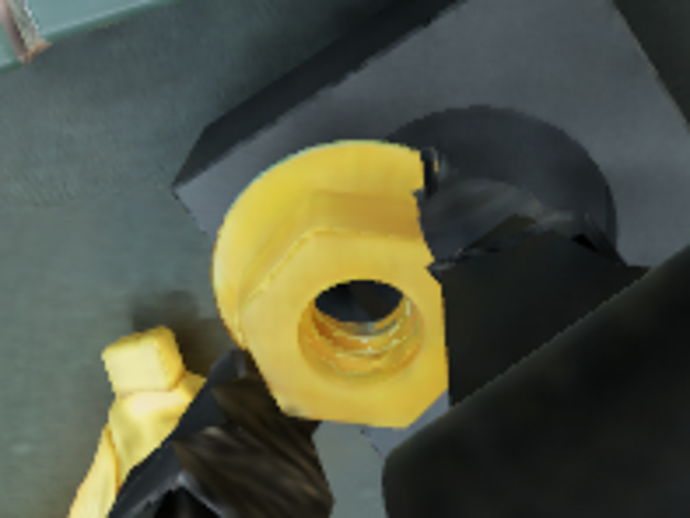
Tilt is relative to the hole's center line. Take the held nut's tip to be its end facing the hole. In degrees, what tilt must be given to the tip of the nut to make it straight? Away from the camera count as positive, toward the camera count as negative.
+4°
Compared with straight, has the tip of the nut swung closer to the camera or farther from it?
closer
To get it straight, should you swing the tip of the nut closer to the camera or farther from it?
farther
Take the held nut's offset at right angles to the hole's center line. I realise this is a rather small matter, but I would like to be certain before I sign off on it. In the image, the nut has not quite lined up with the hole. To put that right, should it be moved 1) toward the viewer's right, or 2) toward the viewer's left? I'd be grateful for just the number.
1
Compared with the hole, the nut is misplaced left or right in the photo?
Left
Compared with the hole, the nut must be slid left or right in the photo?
Right
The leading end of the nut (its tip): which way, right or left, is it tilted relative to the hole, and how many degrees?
Left, 4°
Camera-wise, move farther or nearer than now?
Farther
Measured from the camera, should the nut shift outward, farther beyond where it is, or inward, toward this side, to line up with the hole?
Outward
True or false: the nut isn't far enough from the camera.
True
